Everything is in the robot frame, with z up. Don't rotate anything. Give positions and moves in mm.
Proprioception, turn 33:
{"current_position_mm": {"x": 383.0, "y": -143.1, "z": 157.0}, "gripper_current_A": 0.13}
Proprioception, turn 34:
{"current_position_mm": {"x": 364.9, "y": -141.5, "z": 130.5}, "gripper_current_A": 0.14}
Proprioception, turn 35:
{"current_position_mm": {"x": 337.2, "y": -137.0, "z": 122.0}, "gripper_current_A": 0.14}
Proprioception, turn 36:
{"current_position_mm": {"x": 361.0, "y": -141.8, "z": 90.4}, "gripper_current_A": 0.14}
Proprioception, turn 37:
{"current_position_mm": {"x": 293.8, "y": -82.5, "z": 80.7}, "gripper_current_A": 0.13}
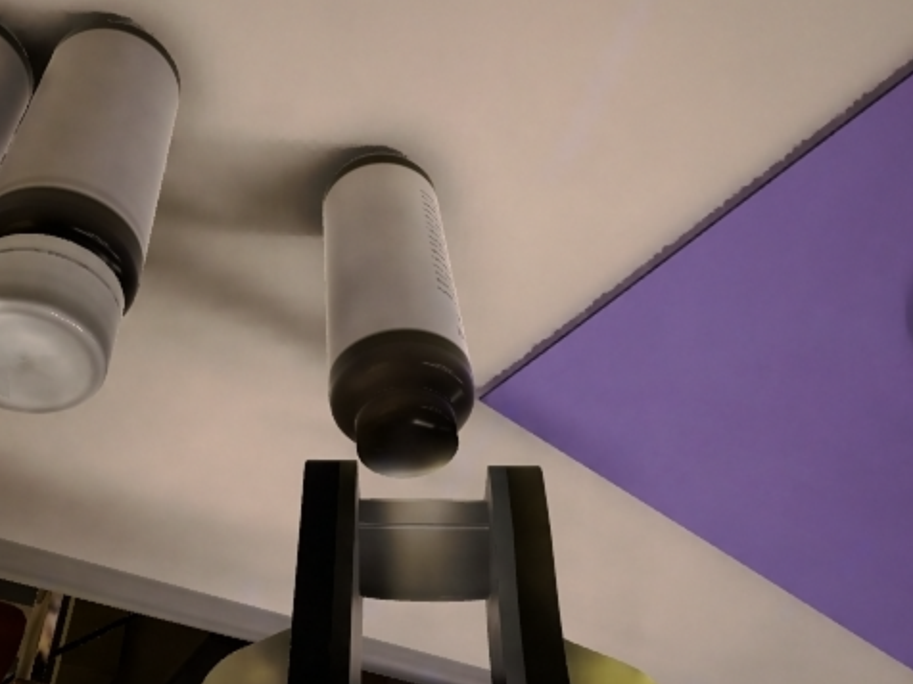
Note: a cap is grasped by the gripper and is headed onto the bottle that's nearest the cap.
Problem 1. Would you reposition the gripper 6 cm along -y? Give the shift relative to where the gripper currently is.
{"x": 0.0, "y": -60.0, "z": 0.0}
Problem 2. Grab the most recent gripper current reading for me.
0.13 A
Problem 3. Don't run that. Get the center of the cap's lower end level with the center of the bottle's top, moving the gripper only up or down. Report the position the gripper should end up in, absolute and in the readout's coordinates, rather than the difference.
{"x": 293.8, "y": -82.5, "z": 70.9}
